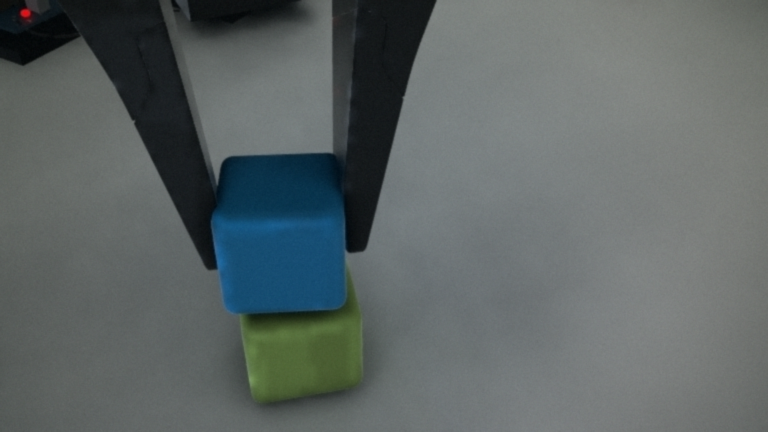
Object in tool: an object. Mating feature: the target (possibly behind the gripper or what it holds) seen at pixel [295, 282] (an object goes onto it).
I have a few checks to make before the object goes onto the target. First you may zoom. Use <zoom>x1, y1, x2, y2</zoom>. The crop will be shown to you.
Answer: <zoom>190, 140, 470, 420</zoom>
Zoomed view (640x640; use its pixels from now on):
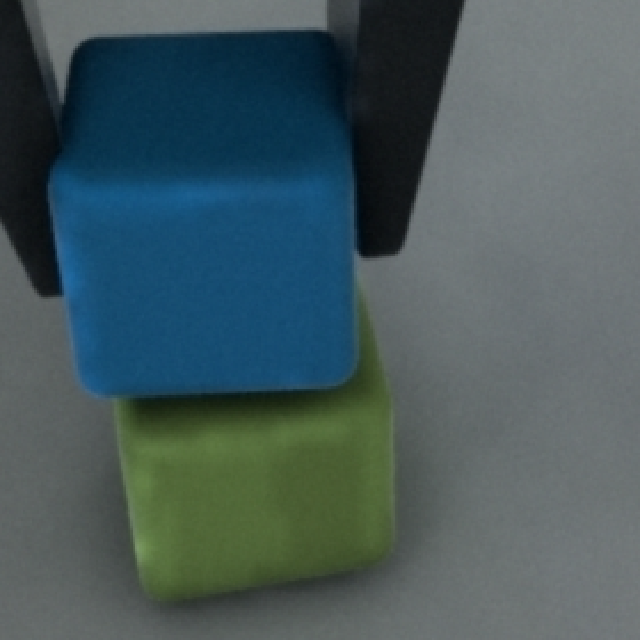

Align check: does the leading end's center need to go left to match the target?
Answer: No

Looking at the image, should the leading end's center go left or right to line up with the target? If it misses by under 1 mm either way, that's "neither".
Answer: Right

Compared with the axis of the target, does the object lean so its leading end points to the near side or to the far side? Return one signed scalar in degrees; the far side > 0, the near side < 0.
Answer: -4

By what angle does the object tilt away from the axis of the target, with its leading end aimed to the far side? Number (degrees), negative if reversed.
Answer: -4

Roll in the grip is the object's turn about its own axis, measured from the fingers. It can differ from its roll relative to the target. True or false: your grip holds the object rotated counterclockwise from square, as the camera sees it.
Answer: False

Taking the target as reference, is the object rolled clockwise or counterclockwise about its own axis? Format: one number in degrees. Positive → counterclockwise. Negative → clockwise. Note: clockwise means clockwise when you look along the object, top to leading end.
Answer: -8

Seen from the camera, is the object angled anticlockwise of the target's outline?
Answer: No

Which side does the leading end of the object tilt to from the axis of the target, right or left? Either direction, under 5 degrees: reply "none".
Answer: none

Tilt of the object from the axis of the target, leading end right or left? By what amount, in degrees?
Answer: 1 degree left
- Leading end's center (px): [221, 315]
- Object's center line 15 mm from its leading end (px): [211, 195]
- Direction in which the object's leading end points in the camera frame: [-0.01, 0.81, 0.59]
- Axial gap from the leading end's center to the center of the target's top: 1.2 mm
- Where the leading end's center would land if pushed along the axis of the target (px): [222, 324]
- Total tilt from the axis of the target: 4 degrees
